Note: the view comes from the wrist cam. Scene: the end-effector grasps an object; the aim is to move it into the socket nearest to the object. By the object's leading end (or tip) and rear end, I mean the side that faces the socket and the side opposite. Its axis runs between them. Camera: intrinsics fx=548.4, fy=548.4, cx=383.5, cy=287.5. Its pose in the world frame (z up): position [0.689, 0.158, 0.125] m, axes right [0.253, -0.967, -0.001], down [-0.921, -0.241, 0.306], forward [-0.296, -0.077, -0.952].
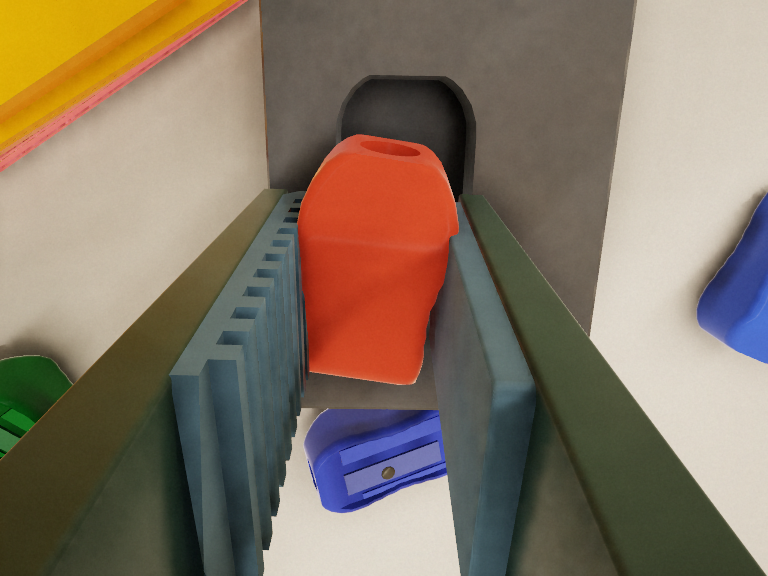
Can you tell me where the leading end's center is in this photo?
(373, 251)
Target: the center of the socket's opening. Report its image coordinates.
(404, 198)
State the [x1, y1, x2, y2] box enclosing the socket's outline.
[335, 75, 475, 307]
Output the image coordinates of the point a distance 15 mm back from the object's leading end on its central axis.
(367, 294)
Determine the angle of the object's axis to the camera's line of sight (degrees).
21.5°
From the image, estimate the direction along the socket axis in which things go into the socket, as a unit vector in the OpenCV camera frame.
[0.00, -0.31, 0.95]
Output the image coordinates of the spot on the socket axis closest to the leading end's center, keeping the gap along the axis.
(405, 204)
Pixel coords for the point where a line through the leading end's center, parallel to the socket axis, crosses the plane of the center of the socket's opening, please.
(374, 242)
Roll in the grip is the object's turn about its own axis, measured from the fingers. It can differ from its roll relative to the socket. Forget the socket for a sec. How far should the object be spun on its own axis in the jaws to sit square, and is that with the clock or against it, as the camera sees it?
7.3 degrees against the clock
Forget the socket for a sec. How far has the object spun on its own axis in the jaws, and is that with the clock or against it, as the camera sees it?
7.3 degrees with the clock
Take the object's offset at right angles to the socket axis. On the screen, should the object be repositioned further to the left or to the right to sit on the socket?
It should be repositioned further to the right.
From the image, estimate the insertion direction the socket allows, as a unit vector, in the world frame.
[0.00, 0.00, -1.00]
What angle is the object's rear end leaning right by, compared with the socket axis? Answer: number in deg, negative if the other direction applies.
-1.6
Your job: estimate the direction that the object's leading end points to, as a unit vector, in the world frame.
[0.13, 0.01, -0.99]
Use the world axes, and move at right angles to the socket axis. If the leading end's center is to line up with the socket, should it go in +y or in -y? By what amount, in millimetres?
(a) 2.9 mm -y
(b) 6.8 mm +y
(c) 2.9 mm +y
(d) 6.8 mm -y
a
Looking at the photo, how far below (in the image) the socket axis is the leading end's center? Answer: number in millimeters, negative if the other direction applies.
7.2
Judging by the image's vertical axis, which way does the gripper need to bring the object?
Up
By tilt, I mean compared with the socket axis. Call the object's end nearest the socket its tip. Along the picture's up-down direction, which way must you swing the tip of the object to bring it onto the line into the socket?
Downward
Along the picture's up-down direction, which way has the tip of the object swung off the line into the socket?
Upward
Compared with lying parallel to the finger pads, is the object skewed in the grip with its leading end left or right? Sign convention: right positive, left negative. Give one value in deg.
1.2
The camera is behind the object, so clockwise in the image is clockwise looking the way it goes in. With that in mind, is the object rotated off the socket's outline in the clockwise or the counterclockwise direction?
It's rotated off in the clockwise direction.
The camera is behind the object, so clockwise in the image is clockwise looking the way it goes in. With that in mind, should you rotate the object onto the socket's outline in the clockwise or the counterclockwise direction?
Rotate it in the counterclockwise direction.
